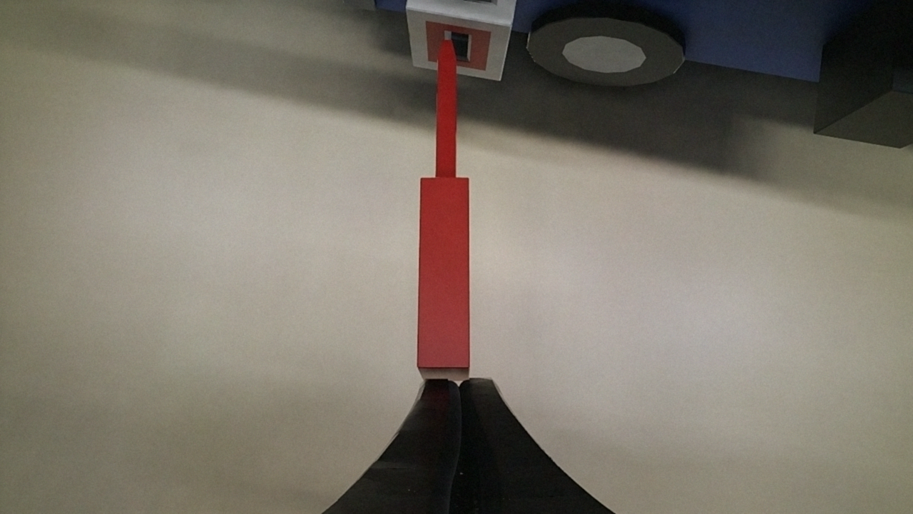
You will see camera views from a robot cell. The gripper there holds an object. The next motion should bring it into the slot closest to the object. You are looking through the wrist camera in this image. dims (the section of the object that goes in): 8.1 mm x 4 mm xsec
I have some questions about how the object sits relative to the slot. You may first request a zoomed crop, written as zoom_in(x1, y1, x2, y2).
zoom_in(300, 0, 520, 220)
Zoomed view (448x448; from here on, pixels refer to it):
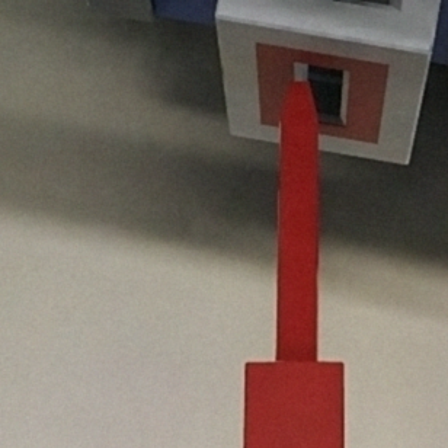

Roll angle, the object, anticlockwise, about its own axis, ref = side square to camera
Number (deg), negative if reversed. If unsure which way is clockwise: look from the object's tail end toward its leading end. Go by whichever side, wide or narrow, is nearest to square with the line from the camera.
1

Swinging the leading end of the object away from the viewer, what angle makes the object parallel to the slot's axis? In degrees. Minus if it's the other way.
-12

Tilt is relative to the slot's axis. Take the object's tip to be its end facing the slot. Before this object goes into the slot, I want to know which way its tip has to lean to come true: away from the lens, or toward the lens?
Toward the lens

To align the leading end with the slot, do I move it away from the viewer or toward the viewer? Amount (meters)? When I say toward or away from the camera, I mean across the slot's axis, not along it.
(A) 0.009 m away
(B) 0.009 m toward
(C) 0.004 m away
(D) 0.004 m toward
C

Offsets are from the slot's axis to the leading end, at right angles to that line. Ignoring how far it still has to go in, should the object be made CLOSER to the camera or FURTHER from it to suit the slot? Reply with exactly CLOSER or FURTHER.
FURTHER

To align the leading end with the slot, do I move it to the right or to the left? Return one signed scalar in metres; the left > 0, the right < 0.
-0.002

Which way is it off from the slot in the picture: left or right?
Left

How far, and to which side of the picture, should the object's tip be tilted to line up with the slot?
9° to the right

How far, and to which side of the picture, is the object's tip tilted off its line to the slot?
9° to the left

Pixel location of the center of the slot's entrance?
[320, 95]

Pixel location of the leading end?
[300, 95]

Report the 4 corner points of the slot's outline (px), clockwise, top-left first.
[298, 64], [345, 73], [340, 122], [298, 115]

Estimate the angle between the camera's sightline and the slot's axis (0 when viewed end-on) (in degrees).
67°

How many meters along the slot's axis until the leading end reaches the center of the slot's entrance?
0.002 m

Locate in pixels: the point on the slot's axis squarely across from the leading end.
[317, 112]

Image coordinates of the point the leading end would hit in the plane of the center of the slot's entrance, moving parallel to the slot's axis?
[303, 77]
